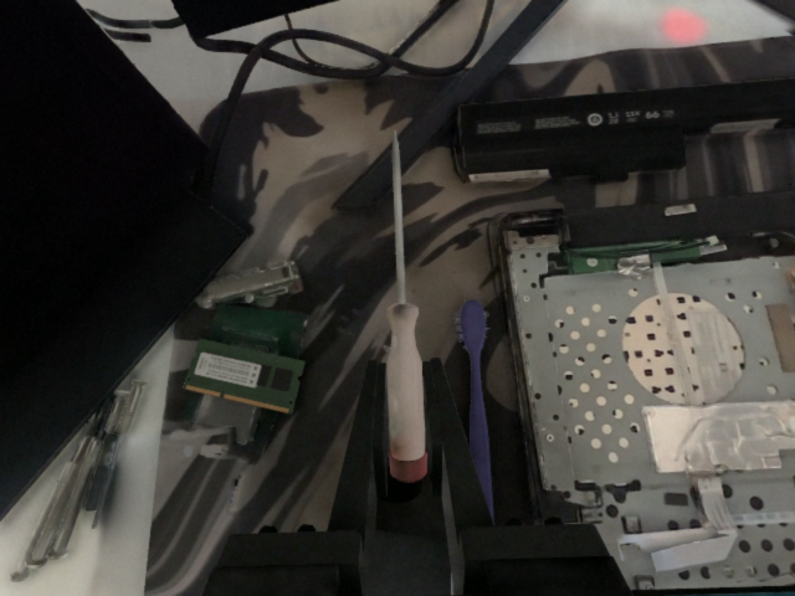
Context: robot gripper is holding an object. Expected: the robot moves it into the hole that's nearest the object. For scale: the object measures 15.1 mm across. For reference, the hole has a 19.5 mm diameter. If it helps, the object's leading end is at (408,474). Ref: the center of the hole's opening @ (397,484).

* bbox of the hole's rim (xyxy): [372, 468, 423, 503]
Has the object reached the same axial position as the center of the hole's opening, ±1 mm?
yes
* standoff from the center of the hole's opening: 0.7 mm
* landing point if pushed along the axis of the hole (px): (408,476)
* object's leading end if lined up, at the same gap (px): (397,482)
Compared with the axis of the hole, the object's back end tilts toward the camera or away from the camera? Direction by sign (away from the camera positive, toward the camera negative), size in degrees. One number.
7
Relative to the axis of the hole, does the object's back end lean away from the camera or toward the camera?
away
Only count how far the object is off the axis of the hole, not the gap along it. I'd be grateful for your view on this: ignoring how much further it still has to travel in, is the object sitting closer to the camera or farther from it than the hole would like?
farther
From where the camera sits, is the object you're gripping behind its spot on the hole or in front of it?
Behind
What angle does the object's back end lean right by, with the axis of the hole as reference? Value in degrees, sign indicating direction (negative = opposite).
-1
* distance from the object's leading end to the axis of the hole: 6.6 mm
